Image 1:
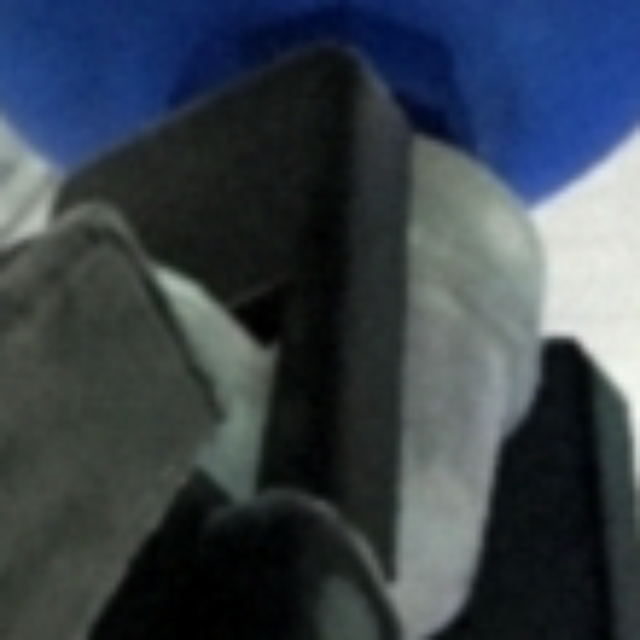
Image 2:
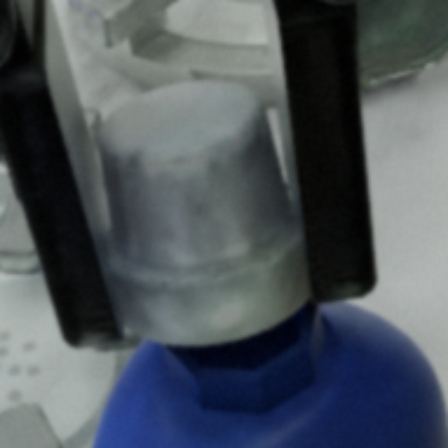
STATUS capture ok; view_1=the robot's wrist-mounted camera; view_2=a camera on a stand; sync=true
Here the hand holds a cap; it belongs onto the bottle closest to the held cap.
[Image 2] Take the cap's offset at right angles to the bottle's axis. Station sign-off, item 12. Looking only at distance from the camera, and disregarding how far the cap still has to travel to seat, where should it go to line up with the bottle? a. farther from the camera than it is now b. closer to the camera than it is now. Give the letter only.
b

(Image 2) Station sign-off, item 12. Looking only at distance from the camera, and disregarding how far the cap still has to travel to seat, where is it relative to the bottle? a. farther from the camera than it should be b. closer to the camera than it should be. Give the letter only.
a

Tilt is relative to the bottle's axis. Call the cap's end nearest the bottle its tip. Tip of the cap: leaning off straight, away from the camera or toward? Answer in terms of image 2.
Toward
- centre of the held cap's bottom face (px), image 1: [354, 256]
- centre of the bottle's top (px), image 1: [340, 185]
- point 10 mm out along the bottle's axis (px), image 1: [356, 283]
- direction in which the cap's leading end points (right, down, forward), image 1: [0.05, -0.60, 0.80]
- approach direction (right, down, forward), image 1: [-0.16, -0.49, 0.86]
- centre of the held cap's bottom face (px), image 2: [216, 289]
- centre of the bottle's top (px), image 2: [238, 318]
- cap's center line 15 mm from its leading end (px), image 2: [192, 181]
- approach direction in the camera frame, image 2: [0.22, 0.70, 0.68]
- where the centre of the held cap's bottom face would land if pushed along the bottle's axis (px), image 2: [222, 316]
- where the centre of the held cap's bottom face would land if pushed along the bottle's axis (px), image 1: [347, 209]
